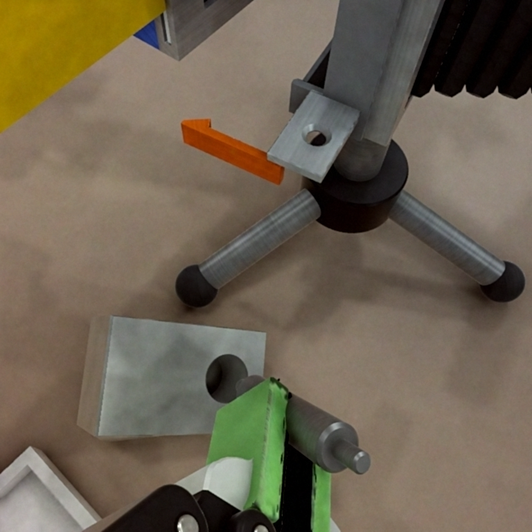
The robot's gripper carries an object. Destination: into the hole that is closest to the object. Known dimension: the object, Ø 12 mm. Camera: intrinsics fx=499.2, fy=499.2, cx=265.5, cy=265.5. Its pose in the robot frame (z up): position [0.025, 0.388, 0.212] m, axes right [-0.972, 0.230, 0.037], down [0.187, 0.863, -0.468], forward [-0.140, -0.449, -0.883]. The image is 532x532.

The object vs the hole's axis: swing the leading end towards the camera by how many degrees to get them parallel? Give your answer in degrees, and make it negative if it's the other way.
6
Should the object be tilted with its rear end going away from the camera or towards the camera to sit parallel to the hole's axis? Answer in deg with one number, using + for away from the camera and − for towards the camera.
6
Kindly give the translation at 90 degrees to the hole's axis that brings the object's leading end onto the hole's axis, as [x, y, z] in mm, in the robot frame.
[-2.4, -1.1, -0.8]
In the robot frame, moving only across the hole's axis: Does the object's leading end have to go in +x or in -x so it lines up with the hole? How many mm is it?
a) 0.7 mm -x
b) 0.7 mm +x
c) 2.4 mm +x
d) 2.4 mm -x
d
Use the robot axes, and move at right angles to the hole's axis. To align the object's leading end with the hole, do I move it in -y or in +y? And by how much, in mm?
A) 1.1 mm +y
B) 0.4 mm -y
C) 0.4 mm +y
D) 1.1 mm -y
D
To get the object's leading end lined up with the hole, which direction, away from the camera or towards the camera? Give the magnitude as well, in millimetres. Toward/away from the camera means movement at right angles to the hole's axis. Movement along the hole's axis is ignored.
2.2 mm away
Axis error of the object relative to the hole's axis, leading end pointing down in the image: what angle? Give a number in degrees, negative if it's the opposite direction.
-10
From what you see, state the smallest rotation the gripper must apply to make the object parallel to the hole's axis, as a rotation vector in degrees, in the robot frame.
[6, -7, 7]
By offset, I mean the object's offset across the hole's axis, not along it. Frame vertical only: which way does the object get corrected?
Toward the top
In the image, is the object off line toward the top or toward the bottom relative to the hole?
Toward the bottom
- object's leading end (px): (241, 385)
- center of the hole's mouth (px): (227, 378)
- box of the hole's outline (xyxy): [205, 354, 248, 403]
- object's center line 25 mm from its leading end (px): (274, 406)
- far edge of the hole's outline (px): (247, 381)
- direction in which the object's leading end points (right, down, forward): [-0.42, -0.03, 0.90]
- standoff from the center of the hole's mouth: 14.9 mm
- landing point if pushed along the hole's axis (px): (221, 382)
